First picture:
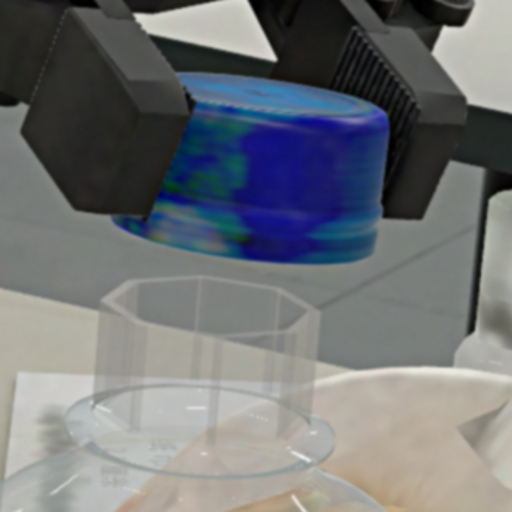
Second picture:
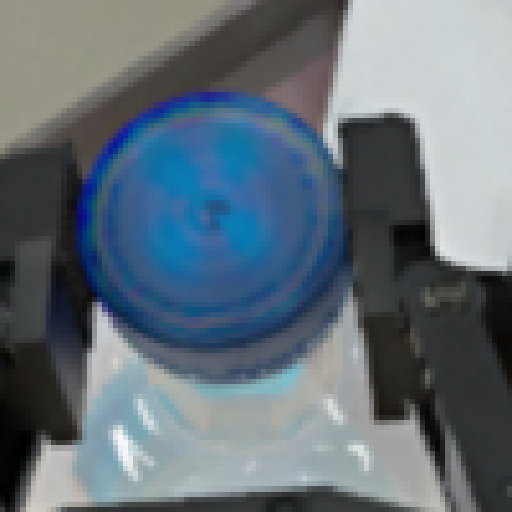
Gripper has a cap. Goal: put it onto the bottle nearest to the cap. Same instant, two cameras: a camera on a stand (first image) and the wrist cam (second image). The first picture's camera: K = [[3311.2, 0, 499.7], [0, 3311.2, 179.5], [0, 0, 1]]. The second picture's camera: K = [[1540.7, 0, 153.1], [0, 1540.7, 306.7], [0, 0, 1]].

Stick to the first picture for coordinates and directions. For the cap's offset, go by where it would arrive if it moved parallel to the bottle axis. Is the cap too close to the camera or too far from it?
Too close
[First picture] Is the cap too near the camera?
Yes
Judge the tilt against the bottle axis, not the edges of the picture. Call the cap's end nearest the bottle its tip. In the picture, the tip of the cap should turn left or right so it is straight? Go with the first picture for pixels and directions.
right
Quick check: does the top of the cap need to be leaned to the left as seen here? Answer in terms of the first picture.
Yes.
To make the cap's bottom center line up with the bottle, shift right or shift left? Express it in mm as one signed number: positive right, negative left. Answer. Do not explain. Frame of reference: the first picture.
-3
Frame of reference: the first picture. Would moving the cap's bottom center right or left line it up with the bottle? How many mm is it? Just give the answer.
Left, 3 mm
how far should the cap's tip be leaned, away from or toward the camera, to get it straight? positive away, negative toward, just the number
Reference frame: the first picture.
+5°
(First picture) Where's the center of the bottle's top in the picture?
(211, 305)
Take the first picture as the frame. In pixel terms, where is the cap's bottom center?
(242, 236)
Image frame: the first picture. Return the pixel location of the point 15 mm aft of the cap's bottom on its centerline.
(259, 111)
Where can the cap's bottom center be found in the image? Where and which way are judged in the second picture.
(226, 261)
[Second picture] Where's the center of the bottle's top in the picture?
(240, 314)
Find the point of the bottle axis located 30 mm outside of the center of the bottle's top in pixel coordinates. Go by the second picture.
(234, 222)
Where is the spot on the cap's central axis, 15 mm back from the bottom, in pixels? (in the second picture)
(211, 219)
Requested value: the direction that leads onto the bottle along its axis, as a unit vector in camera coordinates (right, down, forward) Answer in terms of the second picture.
[0.07, 0.34, 0.94]
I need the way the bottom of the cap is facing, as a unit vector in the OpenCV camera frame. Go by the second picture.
[0.16, 0.29, 0.95]
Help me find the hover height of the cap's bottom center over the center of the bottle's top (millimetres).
9 mm
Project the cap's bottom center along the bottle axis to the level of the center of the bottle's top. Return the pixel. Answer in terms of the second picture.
(228, 288)
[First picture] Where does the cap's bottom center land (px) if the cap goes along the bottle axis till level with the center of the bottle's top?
(236, 313)
